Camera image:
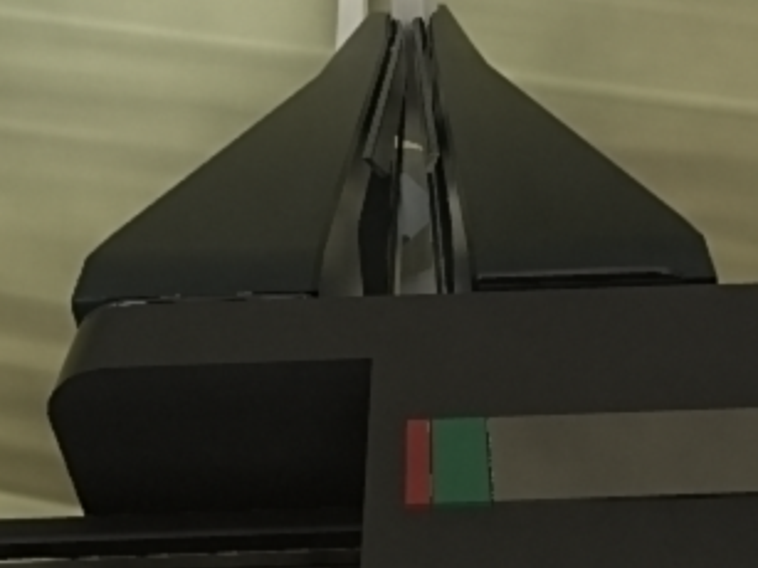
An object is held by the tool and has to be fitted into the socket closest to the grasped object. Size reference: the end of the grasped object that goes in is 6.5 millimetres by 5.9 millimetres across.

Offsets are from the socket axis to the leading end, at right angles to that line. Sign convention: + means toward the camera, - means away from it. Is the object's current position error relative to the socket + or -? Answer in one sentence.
The error is -.

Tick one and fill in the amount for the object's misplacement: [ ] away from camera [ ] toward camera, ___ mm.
Away from camera, 7.4 mm

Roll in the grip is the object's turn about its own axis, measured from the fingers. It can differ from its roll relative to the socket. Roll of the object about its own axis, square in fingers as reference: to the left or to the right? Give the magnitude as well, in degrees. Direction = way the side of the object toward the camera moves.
Left, 28 degrees

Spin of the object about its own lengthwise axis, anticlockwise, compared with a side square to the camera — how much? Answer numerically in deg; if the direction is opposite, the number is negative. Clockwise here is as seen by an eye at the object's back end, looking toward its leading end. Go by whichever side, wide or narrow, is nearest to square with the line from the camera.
-30

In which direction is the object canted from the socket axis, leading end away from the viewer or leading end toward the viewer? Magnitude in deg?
Toward, 14 degrees

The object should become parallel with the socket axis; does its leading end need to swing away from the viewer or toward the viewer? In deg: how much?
Away, 14 degrees

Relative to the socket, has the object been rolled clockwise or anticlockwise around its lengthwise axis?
Anticlockwise

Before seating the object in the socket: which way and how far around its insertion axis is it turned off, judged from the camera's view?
counterclockwise 19°

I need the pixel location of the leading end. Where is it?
(420, 134)

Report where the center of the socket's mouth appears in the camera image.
(398, 207)

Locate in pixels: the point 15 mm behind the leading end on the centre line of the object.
(417, 65)

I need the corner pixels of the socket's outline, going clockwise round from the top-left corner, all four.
(353, 205), (399, 167), (443, 208), (396, 251)

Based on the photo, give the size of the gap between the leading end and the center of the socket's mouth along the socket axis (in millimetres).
10.5 mm

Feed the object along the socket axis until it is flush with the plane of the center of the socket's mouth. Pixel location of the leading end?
(421, 169)
